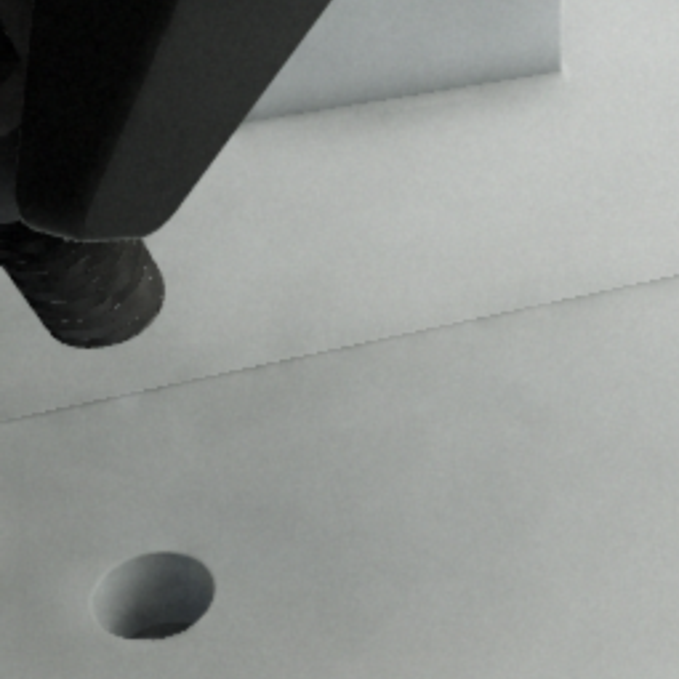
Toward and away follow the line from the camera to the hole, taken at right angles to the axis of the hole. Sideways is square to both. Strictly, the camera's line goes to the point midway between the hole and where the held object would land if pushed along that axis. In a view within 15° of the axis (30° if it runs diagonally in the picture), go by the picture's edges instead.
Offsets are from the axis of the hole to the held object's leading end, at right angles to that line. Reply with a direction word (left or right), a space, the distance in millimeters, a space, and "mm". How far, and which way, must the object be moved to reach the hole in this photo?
left 1 mm
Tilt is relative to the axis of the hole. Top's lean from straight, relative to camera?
15° toward the camera.
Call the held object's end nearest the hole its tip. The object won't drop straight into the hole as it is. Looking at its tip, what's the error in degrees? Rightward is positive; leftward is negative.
+11°
